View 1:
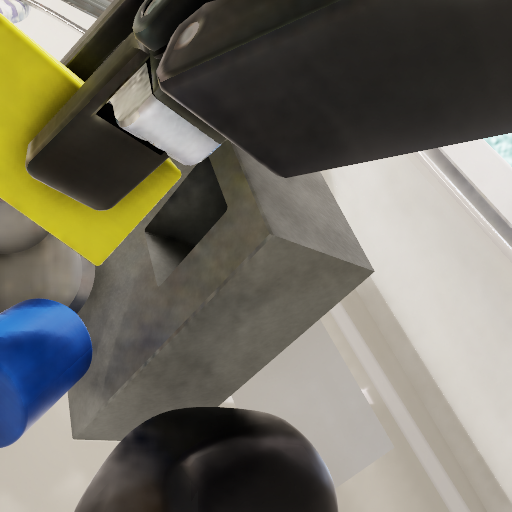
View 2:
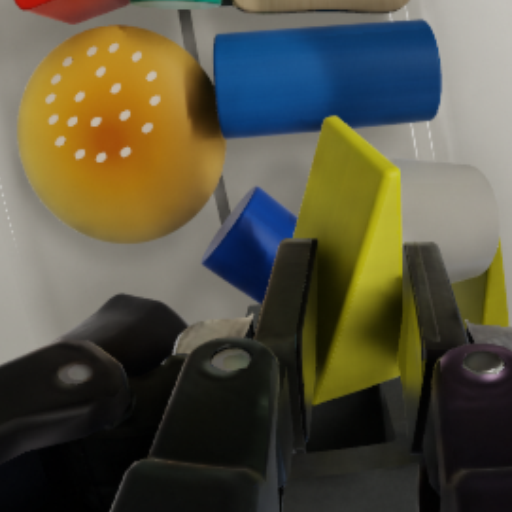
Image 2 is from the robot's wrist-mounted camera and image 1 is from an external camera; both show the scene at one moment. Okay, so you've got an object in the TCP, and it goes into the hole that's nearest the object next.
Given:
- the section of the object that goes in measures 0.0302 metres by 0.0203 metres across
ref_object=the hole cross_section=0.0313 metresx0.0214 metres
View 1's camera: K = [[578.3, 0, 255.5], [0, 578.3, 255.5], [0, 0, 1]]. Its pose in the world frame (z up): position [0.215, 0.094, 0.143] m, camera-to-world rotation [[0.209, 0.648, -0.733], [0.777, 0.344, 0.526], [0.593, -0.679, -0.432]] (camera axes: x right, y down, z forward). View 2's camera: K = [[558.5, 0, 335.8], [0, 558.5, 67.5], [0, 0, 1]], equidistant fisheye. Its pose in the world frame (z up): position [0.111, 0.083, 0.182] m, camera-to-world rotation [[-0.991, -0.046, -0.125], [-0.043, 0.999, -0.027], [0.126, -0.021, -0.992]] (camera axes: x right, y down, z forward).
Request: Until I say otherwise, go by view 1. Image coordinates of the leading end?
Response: [126, 201]
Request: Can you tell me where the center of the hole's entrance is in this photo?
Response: [182, 220]
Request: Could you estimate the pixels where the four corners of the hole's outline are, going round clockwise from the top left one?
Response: [206, 151], [228, 208], [157, 288], [143, 229]
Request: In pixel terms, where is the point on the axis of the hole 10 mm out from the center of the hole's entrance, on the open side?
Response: [149, 209]
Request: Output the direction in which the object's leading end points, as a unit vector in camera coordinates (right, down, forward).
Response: [0.54, 0.40, 0.74]
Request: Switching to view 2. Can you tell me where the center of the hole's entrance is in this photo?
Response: [338, 407]
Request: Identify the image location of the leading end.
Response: [332, 346]
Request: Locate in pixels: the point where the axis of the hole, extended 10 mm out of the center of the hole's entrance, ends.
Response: [333, 371]
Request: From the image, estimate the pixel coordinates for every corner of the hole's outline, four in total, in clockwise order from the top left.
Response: [292, 379], [377, 368], [396, 441], [290, 454]
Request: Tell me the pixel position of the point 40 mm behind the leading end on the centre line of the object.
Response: [312, 185]
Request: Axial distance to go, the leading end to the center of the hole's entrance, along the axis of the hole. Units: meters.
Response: 0.0163 m
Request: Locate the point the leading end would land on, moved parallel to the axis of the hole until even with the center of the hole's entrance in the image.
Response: [341, 406]
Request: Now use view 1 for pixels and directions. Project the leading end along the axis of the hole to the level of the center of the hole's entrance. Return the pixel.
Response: [181, 219]
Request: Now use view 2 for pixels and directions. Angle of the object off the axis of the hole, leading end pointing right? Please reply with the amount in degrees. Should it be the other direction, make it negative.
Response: 0
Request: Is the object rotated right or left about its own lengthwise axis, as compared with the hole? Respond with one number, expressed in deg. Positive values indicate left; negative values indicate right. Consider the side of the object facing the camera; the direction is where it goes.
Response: -16
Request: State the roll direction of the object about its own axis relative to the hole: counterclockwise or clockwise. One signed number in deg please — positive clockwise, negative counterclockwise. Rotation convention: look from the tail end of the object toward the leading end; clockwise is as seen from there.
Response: -16
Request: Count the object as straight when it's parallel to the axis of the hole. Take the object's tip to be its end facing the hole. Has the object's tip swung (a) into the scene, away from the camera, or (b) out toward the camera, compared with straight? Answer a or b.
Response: a
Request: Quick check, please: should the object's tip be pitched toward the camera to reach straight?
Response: Yes
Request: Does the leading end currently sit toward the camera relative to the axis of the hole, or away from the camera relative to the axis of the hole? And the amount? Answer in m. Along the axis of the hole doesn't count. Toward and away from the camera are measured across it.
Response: away, 0.0003 m
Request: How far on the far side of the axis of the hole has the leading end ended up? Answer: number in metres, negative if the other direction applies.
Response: +0.0003
